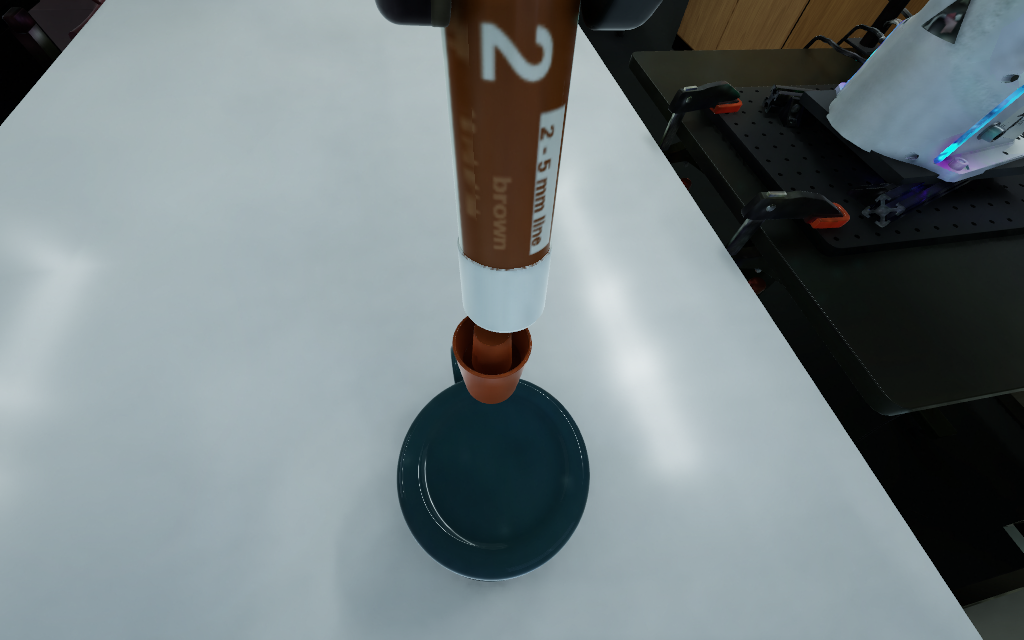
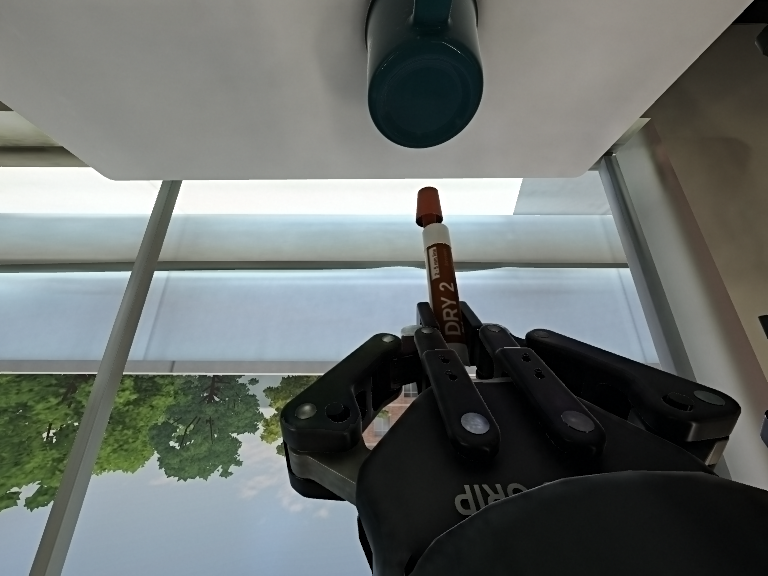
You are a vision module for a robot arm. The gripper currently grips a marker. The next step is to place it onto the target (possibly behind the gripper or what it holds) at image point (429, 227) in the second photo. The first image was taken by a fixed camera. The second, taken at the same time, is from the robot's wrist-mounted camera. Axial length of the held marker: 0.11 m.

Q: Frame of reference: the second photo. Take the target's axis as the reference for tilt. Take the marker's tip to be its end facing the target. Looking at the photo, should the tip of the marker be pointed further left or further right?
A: It should be pointed further right.
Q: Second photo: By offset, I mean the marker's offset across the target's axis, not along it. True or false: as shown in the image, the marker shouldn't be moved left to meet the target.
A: False
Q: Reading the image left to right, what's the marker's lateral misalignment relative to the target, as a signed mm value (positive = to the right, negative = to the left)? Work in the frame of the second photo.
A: +3.5 mm
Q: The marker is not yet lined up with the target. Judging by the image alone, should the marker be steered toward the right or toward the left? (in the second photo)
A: Toward the left
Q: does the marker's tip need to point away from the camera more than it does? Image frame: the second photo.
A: no
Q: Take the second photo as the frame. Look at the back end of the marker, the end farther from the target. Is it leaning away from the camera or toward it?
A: Toward it
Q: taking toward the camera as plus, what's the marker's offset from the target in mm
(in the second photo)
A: +2.4 mm
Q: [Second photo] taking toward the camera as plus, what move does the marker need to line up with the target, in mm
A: -2.4 mm
